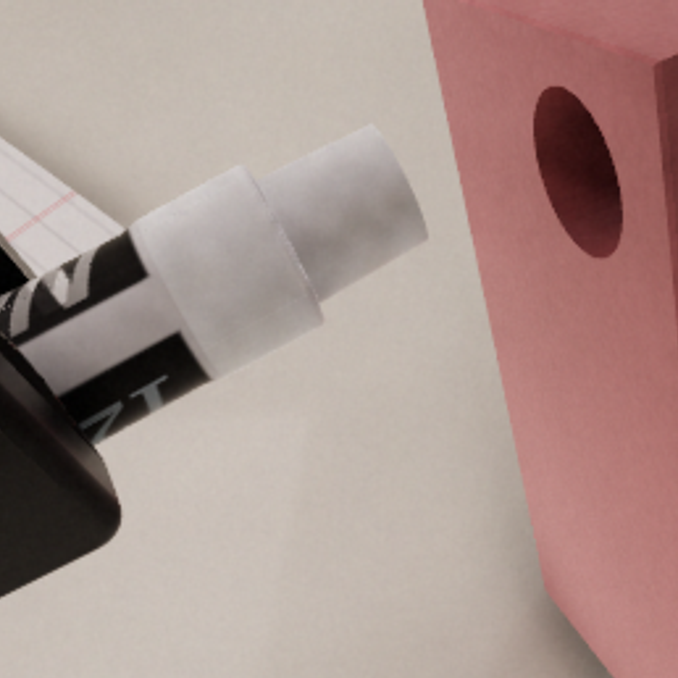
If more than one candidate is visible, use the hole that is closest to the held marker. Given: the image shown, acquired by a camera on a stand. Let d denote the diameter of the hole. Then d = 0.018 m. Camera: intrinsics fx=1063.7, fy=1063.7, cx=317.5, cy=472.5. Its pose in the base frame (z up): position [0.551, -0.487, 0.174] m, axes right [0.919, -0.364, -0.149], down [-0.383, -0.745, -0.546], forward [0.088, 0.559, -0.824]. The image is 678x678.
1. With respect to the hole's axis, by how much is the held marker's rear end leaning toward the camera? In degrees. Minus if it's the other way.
-6

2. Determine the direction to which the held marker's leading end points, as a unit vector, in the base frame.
[0.99, 0.00, 0.16]

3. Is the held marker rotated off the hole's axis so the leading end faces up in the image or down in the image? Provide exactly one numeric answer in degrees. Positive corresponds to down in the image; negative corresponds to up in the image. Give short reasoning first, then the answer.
Leading end at (398, 183)
30 mm back along its center line: (120, 333)
If it were straight, that would be at (101, 300)
The difference has a component of 37.2 px down in the image
At about 10.86 px/mm, that's 37.2 / 10.86 = 3.4 mm
Its rear end leans asin(3.4 / 30) = 7° that way, so its leading end points up in the image
Final answer: -7

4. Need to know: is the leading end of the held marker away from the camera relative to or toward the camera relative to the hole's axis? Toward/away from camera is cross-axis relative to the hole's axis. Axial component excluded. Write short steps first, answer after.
Leading end at (398, 183), hole at (575, 174)
Gap along the axis ≈ 19.0 mm
Pushed straight in, it lands at (578, 112)
Its miss has a component of 21.7 px toward the camera
Scale that way ≈ 4.26 px/mm
Offset = 21.7 / 4.26 = 5.1 mm
Final answer: toward

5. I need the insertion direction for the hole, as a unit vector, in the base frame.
[1.00, 0.00, 0.00]

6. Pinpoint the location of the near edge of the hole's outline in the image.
(613, 162)

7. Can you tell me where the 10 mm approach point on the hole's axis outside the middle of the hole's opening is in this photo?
(486, 210)

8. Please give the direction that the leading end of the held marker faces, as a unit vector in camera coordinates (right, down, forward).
[0.88, -0.47, -0.04]

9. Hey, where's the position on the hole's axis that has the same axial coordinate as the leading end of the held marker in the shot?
(405, 242)
